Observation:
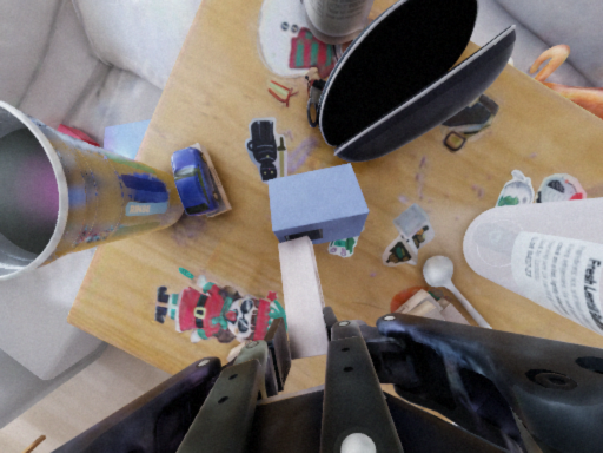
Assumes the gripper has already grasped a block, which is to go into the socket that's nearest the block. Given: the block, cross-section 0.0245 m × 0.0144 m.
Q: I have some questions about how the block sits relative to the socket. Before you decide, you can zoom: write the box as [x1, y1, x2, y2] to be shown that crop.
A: [170, 200, 360, 390]
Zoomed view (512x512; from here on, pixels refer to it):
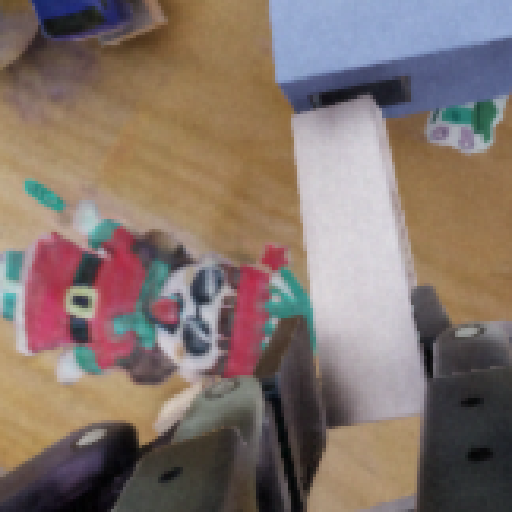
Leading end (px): [337, 113]
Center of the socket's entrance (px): [361, 98]
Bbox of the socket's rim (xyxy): [311, 77, 407, 117]
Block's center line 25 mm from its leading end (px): [350, 196]
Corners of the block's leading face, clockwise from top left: [290, 115], [369, 93], [382, 110], [308, 130]
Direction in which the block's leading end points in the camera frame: [-0.16, -0.87, 0.47]
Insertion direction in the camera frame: [-0.15, -0.87, 0.46]
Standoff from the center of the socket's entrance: 3.2 mm
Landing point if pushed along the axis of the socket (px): [336, 103]

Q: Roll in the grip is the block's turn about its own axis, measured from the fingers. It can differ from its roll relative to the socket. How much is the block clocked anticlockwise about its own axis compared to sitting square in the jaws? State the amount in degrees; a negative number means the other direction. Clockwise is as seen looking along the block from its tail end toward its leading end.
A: 11

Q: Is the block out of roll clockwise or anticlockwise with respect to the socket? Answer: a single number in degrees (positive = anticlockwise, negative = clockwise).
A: 10

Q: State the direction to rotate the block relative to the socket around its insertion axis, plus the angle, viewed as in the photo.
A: clockwise, 10°

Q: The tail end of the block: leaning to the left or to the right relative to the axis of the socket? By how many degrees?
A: 0°

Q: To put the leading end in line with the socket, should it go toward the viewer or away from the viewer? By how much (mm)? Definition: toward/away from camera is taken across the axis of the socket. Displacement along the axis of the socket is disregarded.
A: Can't tell exactly from this view: probably between 6.0 mm toward and 4.0 mm away. I'd look again from closer, or from another side.

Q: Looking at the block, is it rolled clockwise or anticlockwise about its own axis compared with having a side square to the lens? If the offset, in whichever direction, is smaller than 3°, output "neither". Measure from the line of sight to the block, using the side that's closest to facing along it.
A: Anticlockwise

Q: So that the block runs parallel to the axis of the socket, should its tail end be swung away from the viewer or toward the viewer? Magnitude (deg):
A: 0°
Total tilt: 1°
